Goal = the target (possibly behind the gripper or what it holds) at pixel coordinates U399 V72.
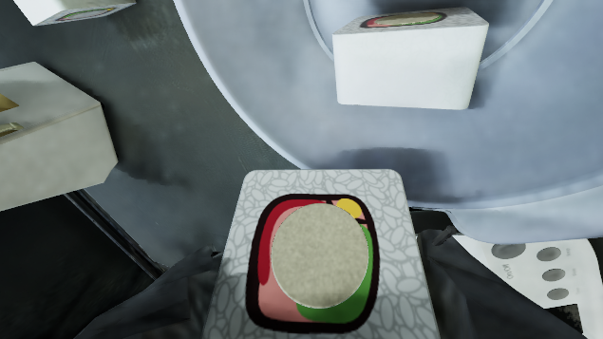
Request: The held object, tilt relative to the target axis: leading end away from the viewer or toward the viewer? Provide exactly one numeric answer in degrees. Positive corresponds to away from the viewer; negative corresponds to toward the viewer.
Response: -6

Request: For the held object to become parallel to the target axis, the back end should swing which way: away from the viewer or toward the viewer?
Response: toward

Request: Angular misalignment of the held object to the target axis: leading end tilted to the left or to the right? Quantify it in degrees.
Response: left, 21°

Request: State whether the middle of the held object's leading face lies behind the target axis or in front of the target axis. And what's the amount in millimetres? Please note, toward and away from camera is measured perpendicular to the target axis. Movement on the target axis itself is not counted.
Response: behind, 19.7 mm

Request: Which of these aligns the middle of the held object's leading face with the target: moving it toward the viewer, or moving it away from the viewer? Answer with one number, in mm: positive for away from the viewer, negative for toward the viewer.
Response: -19.7
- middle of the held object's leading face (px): x=321, y=124
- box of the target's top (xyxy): [333, 22, 489, 111]
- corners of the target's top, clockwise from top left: x=333, y=34, x=489, y=22, x=467, y=111, x=339, y=105
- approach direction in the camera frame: [0.35, -0.54, 0.77]
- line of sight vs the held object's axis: 45°
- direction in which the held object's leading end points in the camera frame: [0.03, -0.74, 0.67]
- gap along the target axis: 10.6 mm
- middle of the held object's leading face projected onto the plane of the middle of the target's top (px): x=332, y=108
